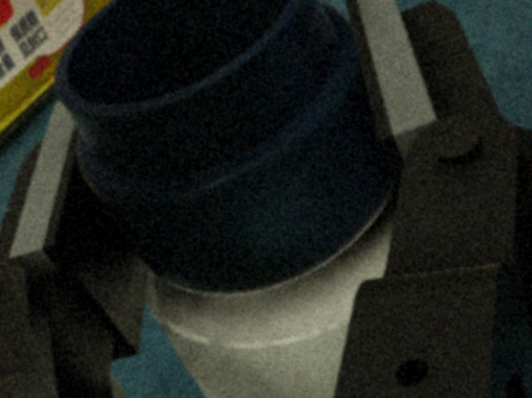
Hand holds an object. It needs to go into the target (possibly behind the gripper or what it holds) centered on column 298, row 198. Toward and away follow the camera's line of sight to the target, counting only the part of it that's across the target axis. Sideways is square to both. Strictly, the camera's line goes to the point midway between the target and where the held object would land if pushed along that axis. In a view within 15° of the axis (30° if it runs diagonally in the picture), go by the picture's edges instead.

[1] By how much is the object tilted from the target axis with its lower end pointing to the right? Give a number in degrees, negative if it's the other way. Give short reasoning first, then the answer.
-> Lower end at (269, 190)
30 mm back along its center line: (179, 27)
If it were straight, that would be at (174, 28)
The difference has a component of 4.7 px to the right
At about 7.73 px/mm, that's 4.7 / 7.73 = 0.6 mm
Its top leans asin(0.6 / 30) = 1° that way, so its lower end points to the left
So: -1
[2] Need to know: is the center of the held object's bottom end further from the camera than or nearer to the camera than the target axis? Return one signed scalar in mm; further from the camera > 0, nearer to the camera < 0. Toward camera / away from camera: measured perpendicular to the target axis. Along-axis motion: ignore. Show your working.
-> Lower end at (269, 190), target at (298, 198)
Gap along the axis ≈ 1.9 mm
Pushed straight in, it lands at (274, 199)
Its miss has a component of 10.9 px further from the camera
Scale that way ≈ 4.18 px/mm
Offset = 10.9 / 4.18 = 2.6 mm
So: 2.6
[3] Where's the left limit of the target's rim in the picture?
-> (143, 285)
